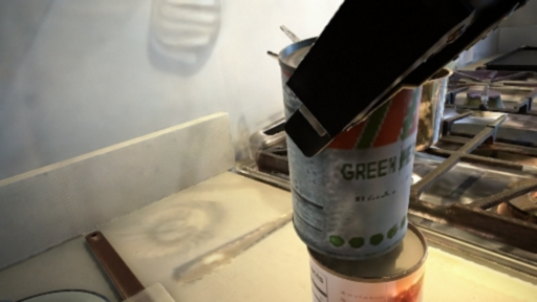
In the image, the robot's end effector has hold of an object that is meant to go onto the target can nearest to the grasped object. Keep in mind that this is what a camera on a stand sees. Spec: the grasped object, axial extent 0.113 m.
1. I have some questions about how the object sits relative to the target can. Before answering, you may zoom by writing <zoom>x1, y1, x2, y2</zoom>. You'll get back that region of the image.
<zoom>170, 62, 410, 302</zoom>
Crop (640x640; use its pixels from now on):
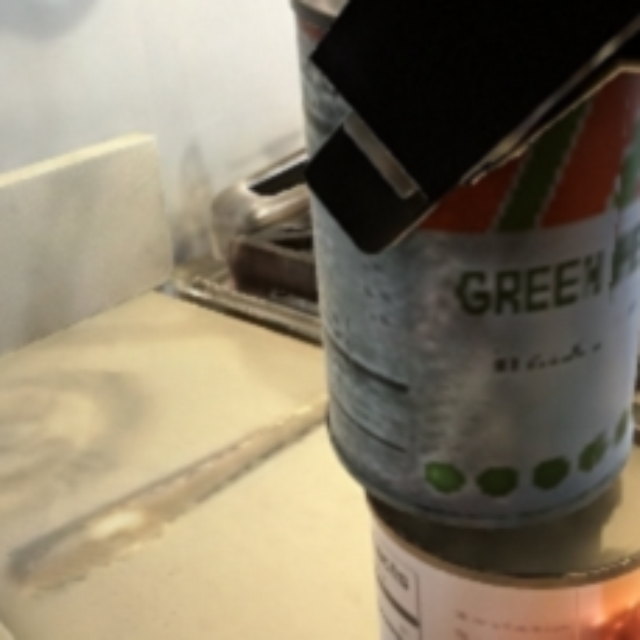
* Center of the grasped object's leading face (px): x=474, y=415
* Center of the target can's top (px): x=518, y=471
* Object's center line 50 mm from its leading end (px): x=476, y=246
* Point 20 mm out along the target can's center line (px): x=517, y=399
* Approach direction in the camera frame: [0.11, 0.93, 0.35]
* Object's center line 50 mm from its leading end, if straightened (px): x=468, y=230
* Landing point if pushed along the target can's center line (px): x=475, y=442
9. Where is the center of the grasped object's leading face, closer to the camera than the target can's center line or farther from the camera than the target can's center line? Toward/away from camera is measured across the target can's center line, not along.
Farther
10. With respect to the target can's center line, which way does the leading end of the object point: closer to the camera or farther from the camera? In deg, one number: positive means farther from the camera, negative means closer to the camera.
10
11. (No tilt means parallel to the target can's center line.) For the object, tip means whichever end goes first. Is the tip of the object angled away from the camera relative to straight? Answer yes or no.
yes
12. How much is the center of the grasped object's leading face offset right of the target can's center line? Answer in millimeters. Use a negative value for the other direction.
-10
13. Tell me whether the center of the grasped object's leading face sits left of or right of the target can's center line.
Left
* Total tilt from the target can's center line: 10 degrees
